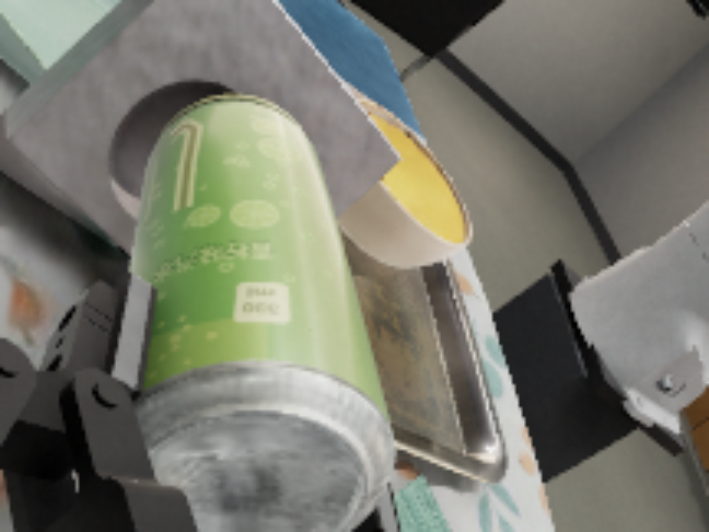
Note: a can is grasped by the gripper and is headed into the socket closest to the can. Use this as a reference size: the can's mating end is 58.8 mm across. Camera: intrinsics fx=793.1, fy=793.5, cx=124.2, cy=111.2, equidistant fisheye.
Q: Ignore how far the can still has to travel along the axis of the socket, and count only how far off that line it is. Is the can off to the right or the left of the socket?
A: It's off to the right.

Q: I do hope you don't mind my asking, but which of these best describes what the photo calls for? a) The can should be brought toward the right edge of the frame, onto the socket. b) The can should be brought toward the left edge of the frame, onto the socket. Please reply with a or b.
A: b

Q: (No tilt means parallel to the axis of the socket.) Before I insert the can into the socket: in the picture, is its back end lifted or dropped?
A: Dropped

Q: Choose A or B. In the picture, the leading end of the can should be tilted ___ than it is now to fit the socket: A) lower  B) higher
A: A

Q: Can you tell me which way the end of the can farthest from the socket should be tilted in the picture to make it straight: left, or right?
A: Right

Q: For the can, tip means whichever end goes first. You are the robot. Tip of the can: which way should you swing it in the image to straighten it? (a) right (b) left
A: b
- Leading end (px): (232, 170)
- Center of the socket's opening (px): (189, 159)
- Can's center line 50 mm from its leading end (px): (236, 245)
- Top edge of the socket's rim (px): (192, 80)
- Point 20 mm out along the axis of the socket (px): (203, 180)
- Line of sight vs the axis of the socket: 24.9 degrees

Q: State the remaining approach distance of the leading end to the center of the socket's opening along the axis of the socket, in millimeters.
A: Unclear at this size: about 0 to 28 mm. A closer look would settle it.
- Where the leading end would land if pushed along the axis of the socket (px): (215, 149)
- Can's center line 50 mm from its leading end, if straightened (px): (279, 234)
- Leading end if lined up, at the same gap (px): (204, 182)
